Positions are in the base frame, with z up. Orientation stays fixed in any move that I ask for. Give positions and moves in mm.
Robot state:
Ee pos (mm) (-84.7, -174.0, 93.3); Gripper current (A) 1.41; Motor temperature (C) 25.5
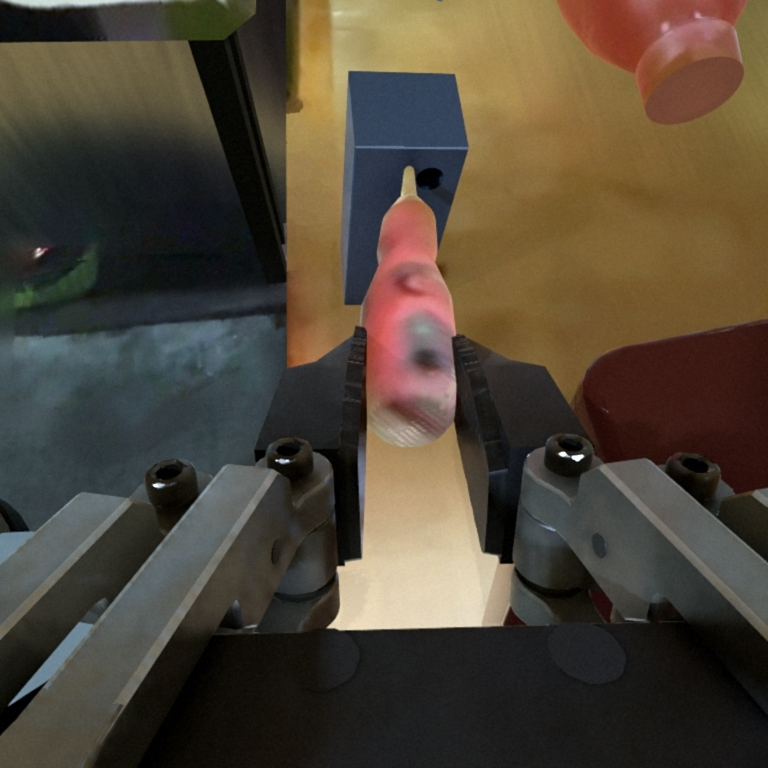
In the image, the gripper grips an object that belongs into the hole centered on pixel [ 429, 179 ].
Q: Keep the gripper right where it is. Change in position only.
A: (0.0, 0.0, 0.0)
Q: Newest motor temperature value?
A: 25.5 C
